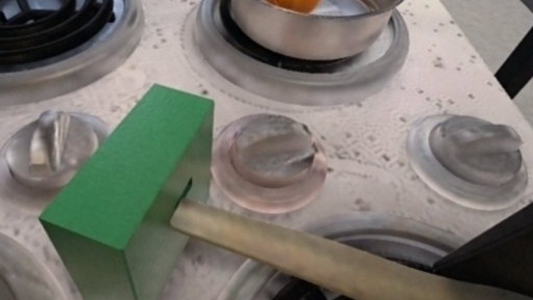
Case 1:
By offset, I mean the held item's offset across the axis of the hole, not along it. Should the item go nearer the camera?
No
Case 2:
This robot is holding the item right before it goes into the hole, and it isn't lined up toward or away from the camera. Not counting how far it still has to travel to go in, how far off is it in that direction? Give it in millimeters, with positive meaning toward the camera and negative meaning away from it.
+3 mm
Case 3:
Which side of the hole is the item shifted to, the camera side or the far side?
The camera side, 3 mm.
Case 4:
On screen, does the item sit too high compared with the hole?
No
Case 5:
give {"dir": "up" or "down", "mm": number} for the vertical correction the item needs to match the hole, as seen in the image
{"dir": "up", "mm": 6}
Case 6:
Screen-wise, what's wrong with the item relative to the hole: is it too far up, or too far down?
It's too far down on the screen.
